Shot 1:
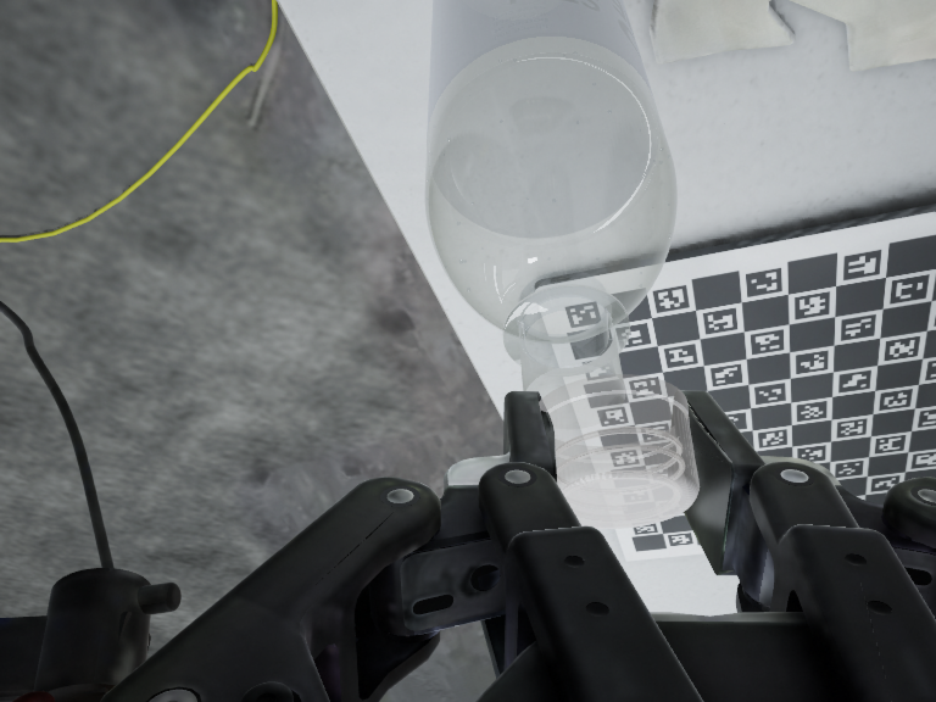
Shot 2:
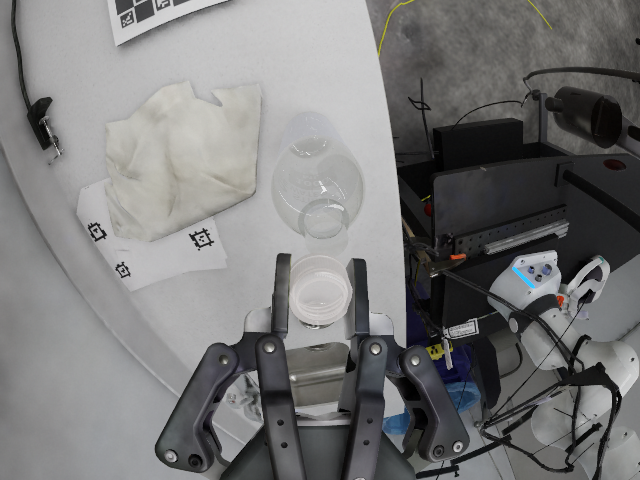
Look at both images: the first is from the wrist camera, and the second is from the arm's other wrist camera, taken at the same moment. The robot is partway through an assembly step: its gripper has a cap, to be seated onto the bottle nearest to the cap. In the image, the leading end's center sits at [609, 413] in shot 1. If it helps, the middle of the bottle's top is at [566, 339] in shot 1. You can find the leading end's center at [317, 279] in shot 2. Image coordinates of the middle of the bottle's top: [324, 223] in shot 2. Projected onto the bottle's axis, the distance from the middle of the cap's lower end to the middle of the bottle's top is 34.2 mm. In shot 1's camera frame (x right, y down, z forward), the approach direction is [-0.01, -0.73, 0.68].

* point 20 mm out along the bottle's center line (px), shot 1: [575, 403]
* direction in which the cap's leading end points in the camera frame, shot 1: [0.00, -0.85, 0.53]
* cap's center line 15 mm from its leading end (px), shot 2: [320, 295]
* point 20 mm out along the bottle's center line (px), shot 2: [327, 242]
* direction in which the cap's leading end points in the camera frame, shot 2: [-0.09, -0.37, 0.92]
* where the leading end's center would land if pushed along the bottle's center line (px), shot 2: [314, 243]
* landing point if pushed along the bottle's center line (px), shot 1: [590, 297]
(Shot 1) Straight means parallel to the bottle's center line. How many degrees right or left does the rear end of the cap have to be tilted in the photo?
2° right.
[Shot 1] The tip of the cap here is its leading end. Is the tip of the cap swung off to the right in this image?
Yes.
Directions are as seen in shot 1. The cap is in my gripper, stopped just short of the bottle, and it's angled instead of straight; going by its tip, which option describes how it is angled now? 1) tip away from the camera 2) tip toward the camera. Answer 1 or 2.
2
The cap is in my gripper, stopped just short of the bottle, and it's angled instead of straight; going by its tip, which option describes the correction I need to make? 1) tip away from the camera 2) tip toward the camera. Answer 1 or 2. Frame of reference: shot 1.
1
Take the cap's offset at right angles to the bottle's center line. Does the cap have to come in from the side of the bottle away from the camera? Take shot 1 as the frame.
No
